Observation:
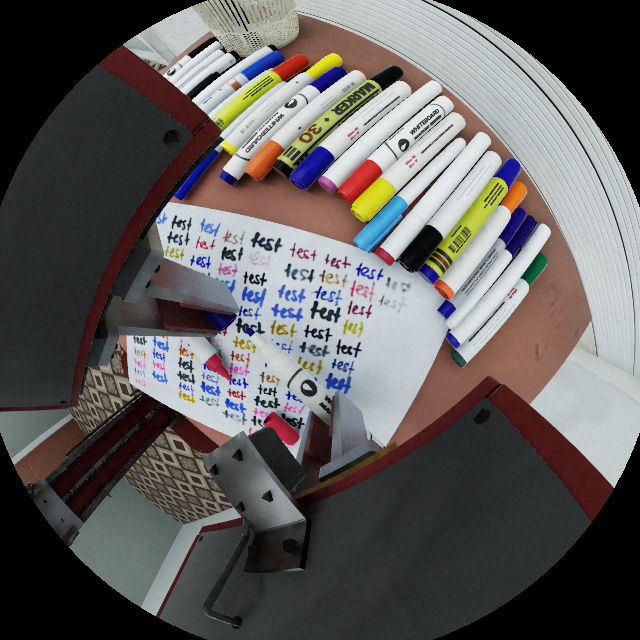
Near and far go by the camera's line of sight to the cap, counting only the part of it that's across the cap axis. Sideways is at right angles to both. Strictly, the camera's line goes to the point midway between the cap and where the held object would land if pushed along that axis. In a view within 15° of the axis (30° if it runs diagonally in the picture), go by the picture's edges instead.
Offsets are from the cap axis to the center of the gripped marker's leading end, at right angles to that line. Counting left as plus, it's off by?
-7 mm

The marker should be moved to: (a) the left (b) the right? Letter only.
a

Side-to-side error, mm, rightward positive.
7 mm
